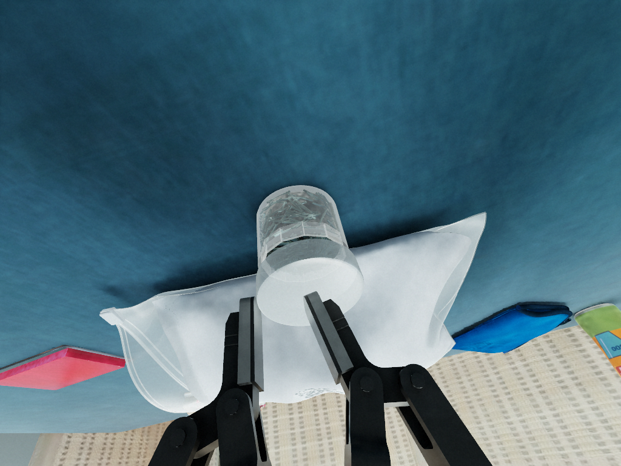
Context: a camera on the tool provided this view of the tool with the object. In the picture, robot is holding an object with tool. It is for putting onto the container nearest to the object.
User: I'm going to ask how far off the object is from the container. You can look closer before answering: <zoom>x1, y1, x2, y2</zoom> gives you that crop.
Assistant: <zoom>210, 190, 390, 370</zoom>
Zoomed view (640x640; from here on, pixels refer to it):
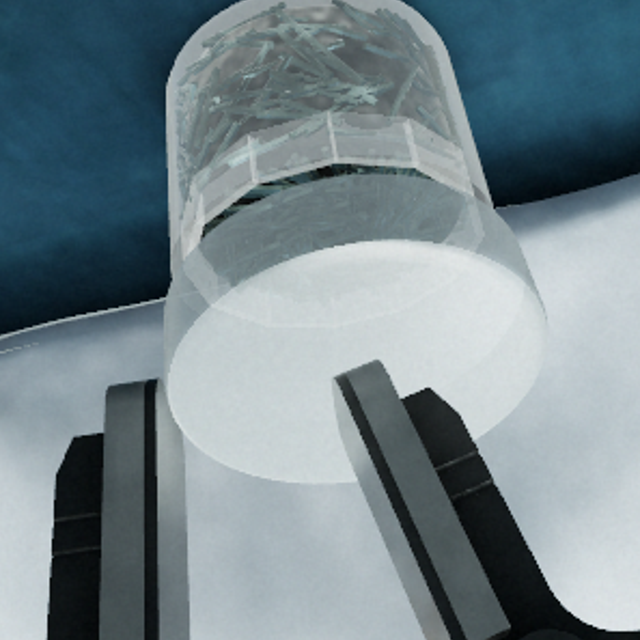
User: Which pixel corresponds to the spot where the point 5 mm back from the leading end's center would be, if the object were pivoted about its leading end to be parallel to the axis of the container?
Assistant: (353, 341)
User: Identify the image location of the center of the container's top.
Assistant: (336, 252)
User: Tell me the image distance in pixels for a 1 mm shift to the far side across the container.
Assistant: 3.5
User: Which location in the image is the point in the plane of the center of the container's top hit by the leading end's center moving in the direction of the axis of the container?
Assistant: (338, 245)
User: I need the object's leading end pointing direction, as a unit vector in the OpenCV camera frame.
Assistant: [-0.16, -0.64, 0.75]
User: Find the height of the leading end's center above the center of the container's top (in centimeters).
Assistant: 1.2 cm
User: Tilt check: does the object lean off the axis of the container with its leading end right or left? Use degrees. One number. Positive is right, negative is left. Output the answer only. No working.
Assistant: -1.6
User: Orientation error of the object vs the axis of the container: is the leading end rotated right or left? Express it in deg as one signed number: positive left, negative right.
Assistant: +1.6
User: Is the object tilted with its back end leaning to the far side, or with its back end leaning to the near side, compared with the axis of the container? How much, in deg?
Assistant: near side, 10.4°
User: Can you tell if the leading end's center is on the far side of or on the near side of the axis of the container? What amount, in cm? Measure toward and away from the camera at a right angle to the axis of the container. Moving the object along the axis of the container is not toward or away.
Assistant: near side, 0.2 cm
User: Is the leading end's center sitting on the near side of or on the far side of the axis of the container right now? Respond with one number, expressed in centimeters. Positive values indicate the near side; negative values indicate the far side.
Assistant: +0.2
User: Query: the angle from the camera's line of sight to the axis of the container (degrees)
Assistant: 57.0°
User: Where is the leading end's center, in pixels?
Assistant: (349, 311)
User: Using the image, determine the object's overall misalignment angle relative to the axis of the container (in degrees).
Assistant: 10.5°
